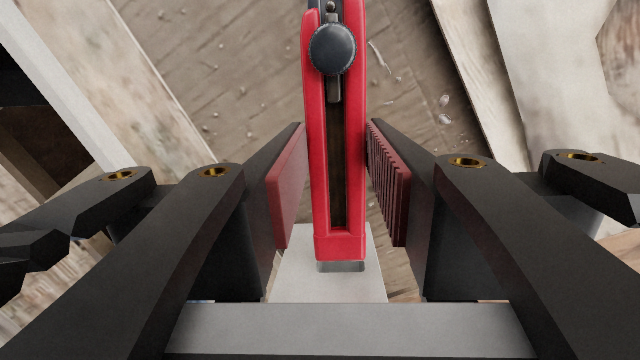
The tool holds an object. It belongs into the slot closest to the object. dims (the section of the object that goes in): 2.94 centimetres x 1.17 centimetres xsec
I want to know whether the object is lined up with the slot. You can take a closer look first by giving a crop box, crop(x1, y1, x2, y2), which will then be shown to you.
crop(220, 60, 490, 330)
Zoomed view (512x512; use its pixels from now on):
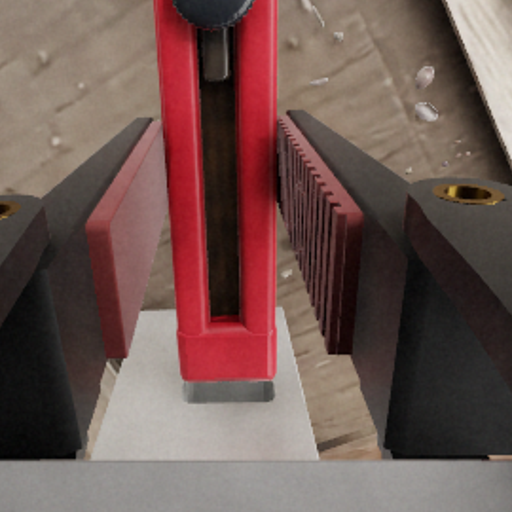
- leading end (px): [227, 374]
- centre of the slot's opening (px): [227, 389]
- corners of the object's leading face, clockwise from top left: [183, 364], [272, 362], [276, 384], [181, 385]
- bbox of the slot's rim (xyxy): [180, 376, 276, 403]
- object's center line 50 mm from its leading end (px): [222, 221]
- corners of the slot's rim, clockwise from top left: [183, 378], [272, 376], [276, 402], [180, 403]
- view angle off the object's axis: 52.8°
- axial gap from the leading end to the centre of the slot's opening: 10.8 mm
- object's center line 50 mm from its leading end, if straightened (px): [219, 220]
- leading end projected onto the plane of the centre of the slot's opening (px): [229, 402]

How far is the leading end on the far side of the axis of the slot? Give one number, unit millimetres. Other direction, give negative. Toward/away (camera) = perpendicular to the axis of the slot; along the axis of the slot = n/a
-6.3

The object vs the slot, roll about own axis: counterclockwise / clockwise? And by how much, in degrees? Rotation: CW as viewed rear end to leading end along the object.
counterclockwise, 1.0°

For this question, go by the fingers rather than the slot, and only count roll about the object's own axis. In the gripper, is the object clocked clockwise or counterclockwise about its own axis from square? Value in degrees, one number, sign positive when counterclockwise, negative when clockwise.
0.5

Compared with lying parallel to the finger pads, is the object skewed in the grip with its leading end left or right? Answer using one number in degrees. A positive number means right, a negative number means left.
0.0
